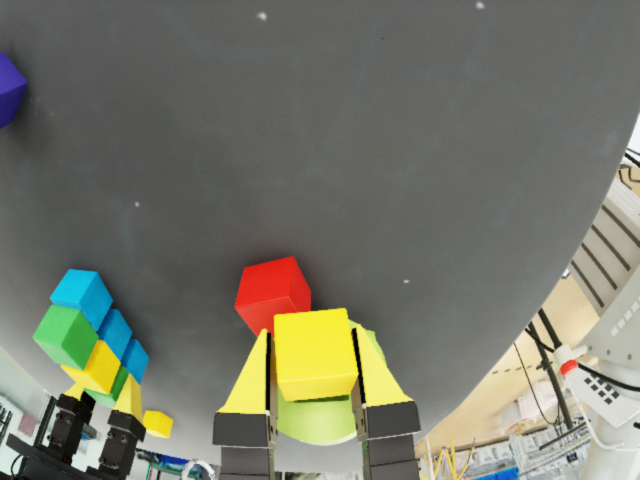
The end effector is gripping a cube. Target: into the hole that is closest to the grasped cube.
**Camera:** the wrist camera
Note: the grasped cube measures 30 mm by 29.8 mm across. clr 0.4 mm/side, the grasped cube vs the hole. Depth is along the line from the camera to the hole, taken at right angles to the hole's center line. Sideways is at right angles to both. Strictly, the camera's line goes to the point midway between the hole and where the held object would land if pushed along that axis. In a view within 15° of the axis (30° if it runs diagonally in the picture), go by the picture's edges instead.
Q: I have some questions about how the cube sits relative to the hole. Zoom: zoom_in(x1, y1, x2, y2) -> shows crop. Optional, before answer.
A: zoom_in(240, 310, 360, 430)
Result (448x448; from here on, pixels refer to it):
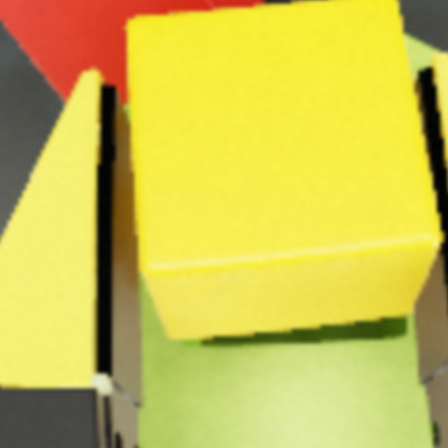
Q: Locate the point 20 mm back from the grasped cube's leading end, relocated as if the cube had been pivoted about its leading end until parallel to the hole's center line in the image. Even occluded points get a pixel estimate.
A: x=256, y=166
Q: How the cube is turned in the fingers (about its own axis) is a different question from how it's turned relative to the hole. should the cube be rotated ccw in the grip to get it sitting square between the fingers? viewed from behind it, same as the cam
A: no
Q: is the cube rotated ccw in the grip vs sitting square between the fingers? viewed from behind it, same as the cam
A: yes
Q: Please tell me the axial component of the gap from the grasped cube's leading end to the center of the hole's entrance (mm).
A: 17
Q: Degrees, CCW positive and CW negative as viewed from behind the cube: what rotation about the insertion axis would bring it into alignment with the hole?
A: -6°
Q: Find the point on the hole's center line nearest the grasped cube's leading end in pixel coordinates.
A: x=275, y=202
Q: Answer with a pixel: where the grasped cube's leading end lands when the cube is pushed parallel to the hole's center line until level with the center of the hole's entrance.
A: x=292, y=253
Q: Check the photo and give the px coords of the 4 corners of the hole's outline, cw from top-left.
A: x=182, y=144, x=394, y=132, x=407, y=337, x=179, y=346
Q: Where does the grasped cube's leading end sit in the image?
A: x=277, y=218
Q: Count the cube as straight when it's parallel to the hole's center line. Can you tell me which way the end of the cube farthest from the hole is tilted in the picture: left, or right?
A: Right
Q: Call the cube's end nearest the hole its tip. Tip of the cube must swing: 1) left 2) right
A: 2
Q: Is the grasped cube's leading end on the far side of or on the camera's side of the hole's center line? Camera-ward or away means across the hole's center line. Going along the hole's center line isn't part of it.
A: Camera's side
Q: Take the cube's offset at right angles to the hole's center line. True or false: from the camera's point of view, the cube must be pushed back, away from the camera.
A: True
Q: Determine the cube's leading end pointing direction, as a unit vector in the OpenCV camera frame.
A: [-0.01, 0.68, 0.74]
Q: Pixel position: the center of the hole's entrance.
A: x=290, y=239
